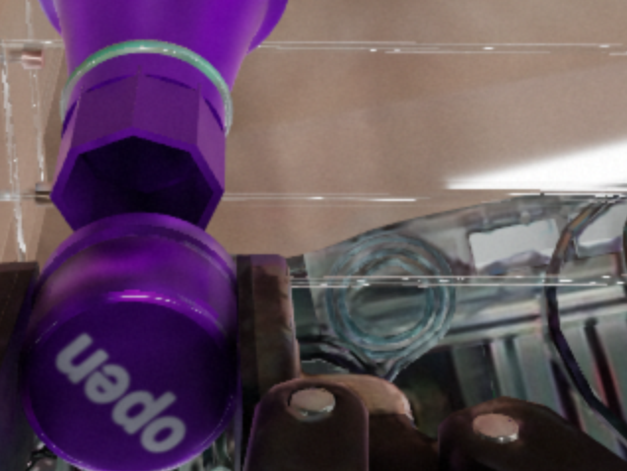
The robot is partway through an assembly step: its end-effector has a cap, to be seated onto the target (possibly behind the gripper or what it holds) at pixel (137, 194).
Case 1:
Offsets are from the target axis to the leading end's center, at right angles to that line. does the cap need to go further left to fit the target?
yes
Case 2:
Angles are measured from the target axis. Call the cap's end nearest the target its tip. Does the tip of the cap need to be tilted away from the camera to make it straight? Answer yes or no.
no
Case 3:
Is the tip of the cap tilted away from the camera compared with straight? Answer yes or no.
yes
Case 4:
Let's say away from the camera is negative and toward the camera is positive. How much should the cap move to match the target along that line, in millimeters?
+12.1 mm
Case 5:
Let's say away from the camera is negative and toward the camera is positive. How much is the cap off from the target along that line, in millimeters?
-12.1 mm
